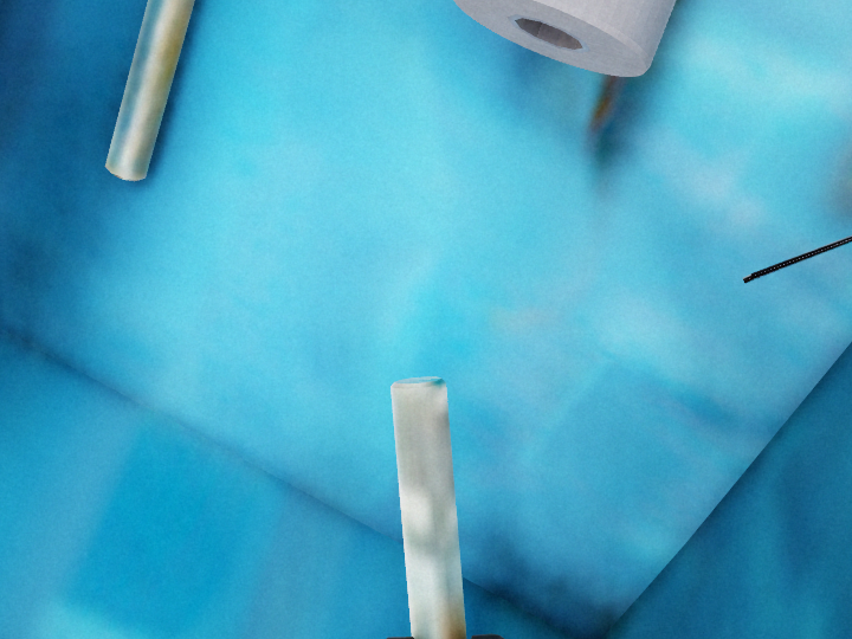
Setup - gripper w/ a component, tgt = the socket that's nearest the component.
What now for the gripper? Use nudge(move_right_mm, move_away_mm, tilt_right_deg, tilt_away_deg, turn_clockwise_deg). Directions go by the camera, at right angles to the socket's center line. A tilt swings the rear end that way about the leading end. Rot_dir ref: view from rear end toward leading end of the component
nudge(-0.3, -5.0, -26, -2, 0)
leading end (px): [418, 380]
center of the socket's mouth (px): [548, 34]
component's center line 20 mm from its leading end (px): [435, 589]
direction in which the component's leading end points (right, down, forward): [-0.08, -0.99, -0.08]
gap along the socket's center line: 3.3 cm
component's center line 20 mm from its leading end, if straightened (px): [341, 578]
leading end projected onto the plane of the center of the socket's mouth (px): [547, 46]
